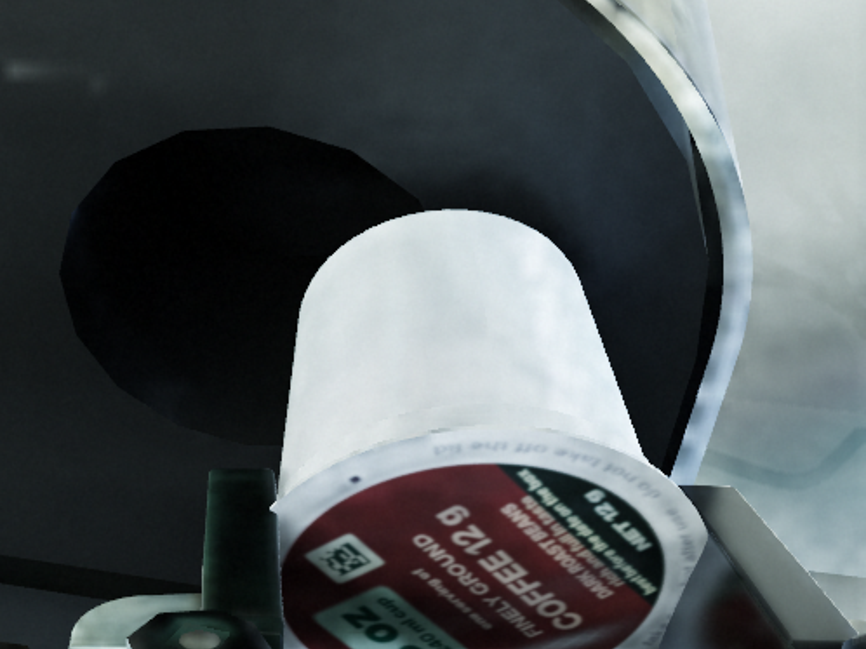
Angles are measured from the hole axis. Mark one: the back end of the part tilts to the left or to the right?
right

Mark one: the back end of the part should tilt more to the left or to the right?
left

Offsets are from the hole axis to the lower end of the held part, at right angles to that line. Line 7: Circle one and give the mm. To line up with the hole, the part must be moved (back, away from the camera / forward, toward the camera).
Back, away from the camera, 7 mm

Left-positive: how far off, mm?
-24 mm

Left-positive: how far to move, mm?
24 mm

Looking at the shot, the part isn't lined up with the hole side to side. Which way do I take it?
Left

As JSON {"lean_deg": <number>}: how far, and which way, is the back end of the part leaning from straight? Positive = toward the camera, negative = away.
{"lean_deg": -3}

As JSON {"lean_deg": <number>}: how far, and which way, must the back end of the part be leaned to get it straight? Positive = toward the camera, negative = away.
{"lean_deg": 3}
